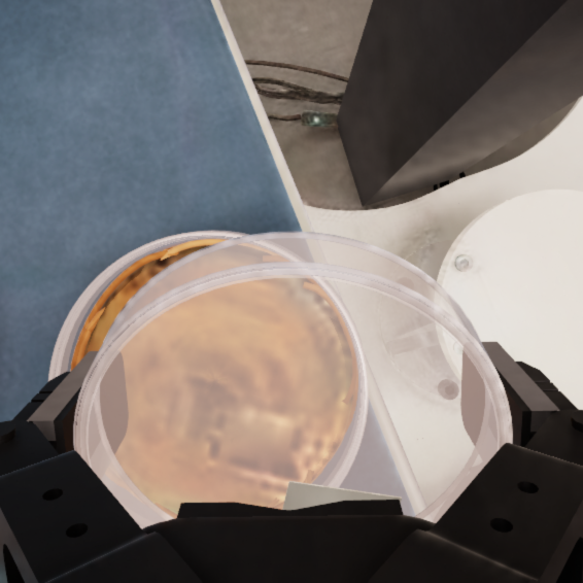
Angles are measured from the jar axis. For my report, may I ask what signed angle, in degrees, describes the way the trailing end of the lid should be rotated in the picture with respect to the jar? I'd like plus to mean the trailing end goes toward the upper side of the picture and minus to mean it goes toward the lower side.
+26.6°
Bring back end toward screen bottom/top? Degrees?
Toward screen top, 26.6°
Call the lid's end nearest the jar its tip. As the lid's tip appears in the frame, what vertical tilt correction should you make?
Tip tilted down
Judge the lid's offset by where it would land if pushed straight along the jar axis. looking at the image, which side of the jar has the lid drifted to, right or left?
right
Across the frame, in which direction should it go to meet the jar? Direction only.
left
